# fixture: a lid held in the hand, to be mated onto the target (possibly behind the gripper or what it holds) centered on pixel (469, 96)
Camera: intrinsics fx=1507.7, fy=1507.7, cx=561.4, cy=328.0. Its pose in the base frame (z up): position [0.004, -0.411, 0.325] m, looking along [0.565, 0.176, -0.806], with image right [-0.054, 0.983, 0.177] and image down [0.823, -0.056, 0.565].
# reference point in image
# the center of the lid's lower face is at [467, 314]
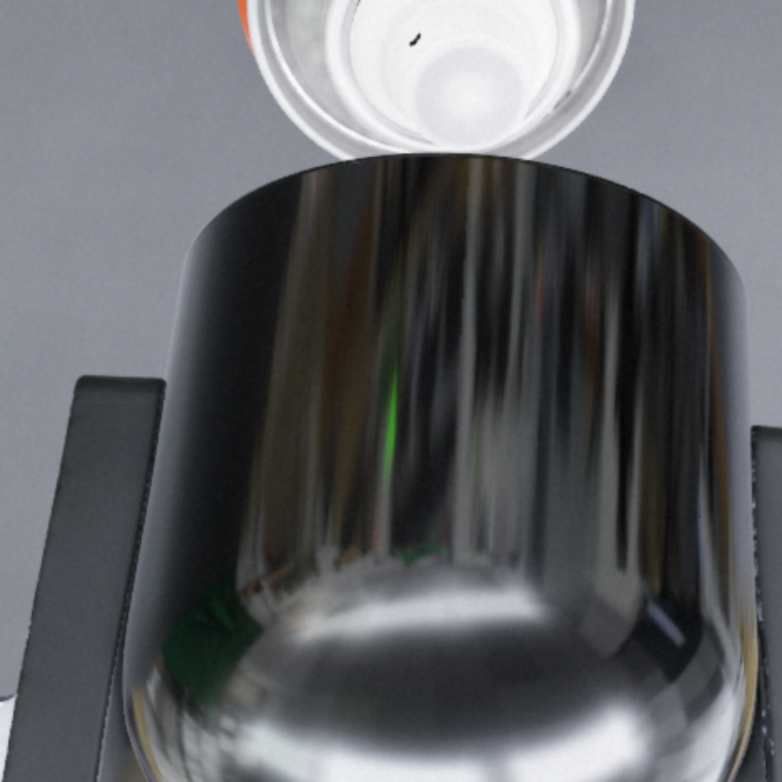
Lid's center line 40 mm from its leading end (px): [439, 740]
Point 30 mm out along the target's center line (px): [507, 228]
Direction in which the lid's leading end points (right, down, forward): [0.03, -0.87, 0.48]
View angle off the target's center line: 26.9°
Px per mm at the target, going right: 8.6
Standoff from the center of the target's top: 41 mm
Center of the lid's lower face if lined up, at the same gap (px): [525, 289]
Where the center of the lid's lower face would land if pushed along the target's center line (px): [422, 117]
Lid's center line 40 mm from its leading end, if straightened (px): [535, 619]
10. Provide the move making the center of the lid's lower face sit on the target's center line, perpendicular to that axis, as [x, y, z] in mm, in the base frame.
[-2.5, 5.5, 0.0]
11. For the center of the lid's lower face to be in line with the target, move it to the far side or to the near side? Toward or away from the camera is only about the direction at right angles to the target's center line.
Near side
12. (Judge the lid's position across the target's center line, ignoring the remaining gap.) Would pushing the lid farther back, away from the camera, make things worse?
Yes
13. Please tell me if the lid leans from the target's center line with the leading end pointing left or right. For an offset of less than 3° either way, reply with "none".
Right
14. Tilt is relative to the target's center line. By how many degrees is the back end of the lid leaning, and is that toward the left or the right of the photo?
15.1°, toward the left.
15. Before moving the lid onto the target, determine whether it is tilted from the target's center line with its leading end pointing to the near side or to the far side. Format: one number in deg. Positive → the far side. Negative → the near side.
-24.3
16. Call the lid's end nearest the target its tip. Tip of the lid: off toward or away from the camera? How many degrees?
Toward, 24.3°
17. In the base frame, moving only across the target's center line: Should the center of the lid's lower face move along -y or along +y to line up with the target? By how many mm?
+y, 5 mm
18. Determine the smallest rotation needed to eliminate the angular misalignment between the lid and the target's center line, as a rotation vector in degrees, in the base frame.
[-10, -27, 0]
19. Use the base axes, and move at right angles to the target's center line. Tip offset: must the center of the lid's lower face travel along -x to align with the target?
Yes
